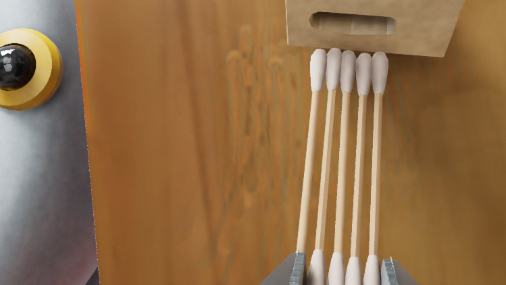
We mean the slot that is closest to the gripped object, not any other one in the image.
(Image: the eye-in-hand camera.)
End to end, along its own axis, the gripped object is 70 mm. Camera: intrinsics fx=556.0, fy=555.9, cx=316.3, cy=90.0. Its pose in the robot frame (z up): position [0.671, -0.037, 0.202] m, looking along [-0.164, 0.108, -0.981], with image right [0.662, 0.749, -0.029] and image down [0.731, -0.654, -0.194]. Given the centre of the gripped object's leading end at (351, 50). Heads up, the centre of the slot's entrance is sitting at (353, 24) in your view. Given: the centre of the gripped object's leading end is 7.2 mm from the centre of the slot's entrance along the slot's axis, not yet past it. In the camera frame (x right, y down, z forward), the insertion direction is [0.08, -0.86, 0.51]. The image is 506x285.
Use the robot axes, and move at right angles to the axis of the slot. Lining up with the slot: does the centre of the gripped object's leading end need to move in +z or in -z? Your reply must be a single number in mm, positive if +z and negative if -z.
+2
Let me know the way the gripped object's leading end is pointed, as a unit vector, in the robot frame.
[-0.66, 0.68, -0.33]
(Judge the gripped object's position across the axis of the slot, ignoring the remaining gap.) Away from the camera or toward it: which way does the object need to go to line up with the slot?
toward
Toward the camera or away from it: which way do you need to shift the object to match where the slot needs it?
Toward
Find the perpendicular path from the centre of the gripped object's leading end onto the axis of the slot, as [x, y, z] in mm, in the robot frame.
[-0.4, 0.7, 2.2]
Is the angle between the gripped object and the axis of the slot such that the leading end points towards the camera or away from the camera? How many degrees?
Towards, 0.3°
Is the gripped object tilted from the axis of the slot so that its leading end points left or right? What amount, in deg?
0.0°
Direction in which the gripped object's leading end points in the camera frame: [0.08, -0.86, 0.50]
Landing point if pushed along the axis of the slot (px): (352, 29)
